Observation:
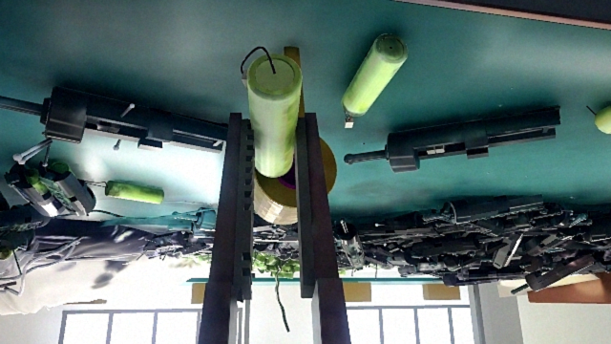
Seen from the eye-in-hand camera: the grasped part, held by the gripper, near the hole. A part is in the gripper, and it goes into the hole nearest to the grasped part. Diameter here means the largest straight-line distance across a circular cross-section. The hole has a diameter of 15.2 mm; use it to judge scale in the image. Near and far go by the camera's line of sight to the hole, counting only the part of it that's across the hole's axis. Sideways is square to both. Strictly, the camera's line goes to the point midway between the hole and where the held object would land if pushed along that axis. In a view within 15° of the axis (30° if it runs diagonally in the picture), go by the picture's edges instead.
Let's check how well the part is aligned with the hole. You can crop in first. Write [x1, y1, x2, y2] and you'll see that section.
[190, 70, 350, 230]
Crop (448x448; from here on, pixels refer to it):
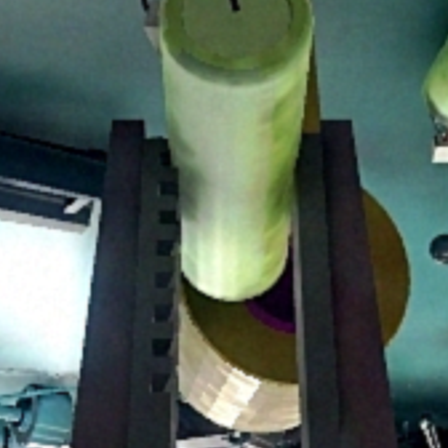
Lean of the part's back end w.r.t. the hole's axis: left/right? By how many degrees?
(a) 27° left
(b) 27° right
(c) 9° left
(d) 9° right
c
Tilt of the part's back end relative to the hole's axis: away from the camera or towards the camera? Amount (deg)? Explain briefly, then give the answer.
Leading end at [232, 254]
50 mm back along its center line: [236, 22]
If it were straight, that would be at [295, 89]
The difference has a component of 38.4 px away from the camera
At about 9.48 px/mm, that's 38.4 / 9.48 = 4.1 mm
Its back end leans asin(4.1 / 50) = 5° that way, so its leading end points towards the camera
Answer: Away, 5°
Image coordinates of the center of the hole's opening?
[297, 270]
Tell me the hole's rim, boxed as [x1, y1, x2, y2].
[243, 218, 350, 323]
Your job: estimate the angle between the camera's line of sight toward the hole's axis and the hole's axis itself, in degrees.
20°
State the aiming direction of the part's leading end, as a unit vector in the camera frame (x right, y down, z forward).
[-0.08, 0.42, 0.91]
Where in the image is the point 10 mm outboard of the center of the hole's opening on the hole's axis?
[310, 248]
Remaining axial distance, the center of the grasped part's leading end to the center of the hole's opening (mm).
4.4 mm
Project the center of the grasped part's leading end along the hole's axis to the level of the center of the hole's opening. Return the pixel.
[228, 264]
